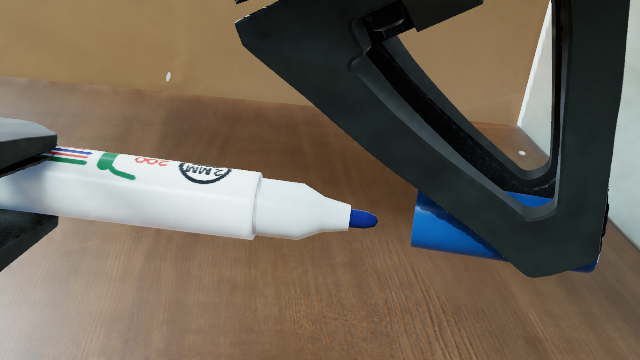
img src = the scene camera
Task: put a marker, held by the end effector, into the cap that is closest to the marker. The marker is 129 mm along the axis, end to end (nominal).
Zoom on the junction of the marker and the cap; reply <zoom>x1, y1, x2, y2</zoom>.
<zoom>220, 130, 450, 360</zoom>
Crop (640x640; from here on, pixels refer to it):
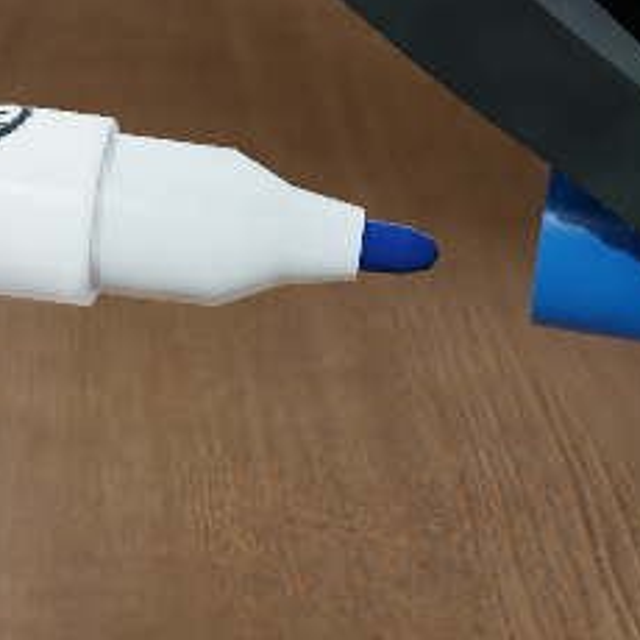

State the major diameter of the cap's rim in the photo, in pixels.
169 px

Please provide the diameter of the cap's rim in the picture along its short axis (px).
7 px

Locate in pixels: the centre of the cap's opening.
(545, 230)

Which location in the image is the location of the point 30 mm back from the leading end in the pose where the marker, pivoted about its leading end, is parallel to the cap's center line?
(85, 198)

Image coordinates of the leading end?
(440, 254)

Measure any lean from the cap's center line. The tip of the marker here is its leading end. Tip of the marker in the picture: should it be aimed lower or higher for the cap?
lower

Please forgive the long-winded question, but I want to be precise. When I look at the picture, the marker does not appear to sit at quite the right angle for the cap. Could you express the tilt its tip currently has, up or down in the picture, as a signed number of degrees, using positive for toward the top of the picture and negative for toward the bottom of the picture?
+2°

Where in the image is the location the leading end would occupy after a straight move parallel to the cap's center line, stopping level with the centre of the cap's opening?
(539, 270)

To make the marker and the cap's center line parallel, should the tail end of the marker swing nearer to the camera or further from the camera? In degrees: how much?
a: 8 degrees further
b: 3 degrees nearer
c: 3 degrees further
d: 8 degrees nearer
a

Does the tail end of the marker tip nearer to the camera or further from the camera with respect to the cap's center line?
nearer

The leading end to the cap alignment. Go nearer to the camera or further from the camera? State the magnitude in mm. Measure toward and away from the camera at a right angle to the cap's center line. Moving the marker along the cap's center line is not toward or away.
Unclear from this view: probably between 5.0 mm nearer and 18.0 mm further. A closer look or another angle would help.

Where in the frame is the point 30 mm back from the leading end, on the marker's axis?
(74, 207)

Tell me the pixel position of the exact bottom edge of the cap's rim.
(532, 314)

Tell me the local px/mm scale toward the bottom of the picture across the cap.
12.6

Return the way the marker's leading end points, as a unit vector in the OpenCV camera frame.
[0.99, 0.13, -0.03]

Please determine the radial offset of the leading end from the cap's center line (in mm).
3.6 mm
